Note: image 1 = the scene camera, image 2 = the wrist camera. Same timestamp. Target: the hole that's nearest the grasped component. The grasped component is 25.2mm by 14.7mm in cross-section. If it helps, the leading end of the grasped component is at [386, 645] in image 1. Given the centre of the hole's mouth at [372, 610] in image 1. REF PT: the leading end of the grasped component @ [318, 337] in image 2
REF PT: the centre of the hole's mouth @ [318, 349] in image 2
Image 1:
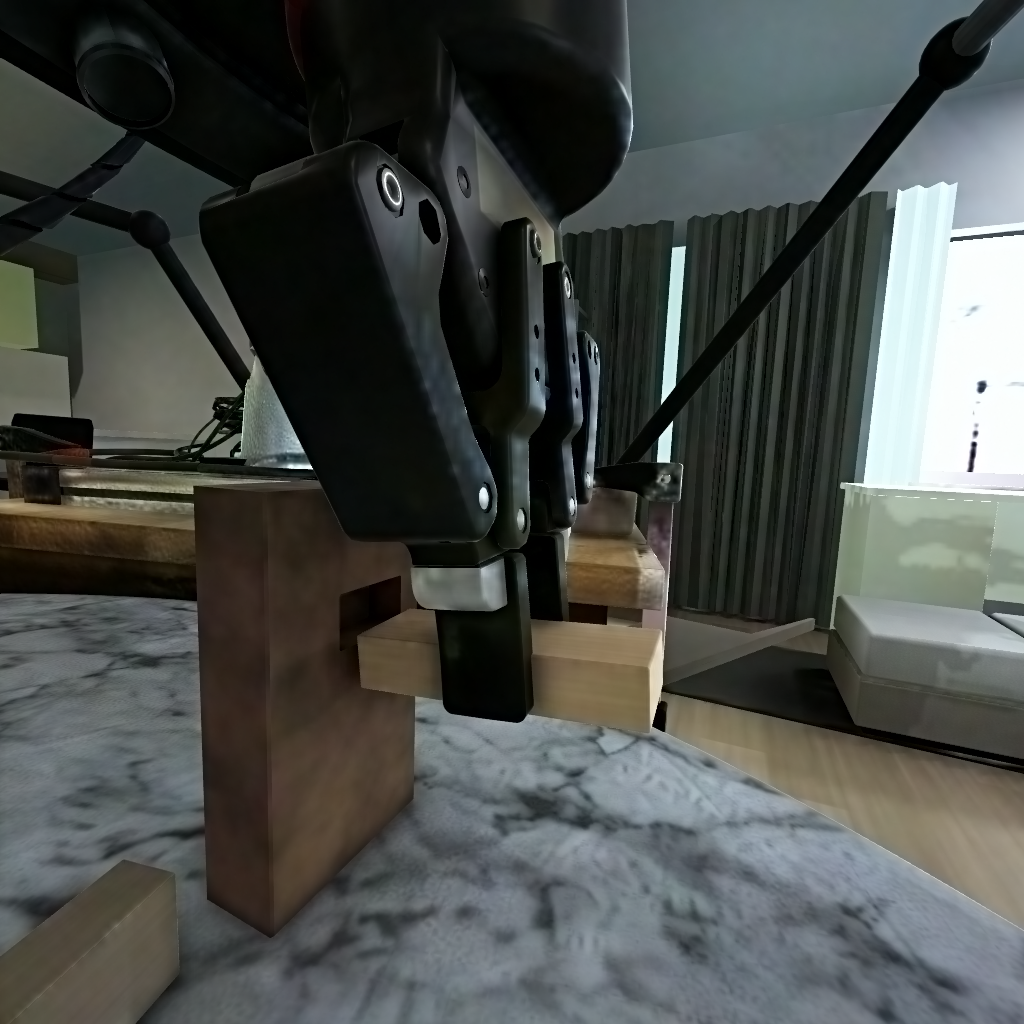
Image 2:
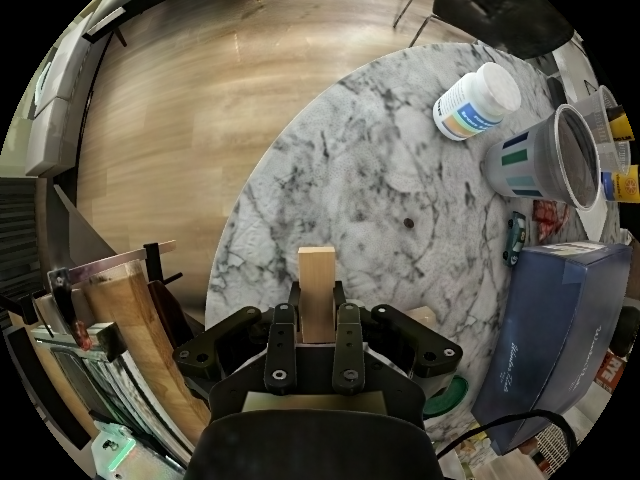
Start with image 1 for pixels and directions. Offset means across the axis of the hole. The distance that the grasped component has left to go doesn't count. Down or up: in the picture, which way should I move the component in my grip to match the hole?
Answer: up
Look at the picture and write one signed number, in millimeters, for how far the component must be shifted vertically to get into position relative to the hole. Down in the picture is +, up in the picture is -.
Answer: -9 mm
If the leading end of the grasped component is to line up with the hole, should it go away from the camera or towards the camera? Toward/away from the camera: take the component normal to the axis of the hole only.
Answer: Towards
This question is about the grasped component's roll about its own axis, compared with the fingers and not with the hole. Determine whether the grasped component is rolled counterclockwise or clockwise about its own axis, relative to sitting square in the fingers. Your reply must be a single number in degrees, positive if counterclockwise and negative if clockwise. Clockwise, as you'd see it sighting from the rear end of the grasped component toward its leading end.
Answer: 1.0
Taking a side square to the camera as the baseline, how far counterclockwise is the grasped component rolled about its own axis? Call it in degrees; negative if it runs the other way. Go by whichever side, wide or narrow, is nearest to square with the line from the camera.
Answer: 23.9
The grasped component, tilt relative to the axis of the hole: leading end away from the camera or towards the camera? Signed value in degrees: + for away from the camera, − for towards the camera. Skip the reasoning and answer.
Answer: -0.9
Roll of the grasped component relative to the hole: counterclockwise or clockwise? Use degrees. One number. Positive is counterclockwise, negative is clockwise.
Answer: 1.4
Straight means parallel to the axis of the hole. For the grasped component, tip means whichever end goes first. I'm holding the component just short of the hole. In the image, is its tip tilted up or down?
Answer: Down
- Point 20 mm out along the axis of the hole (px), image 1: [430, 622]
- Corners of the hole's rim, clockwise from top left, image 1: [339, 594], [401, 575], [400, 624], [339, 651]
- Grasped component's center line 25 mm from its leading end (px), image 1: [463, 654]
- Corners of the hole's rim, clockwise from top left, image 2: [302, 343], [334, 344], [335, 355], [300, 354]
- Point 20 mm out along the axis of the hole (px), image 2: [318, 328]
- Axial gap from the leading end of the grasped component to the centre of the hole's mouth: 0.006 m
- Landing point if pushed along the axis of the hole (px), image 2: [318, 343]
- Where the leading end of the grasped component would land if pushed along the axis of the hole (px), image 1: [371, 641]
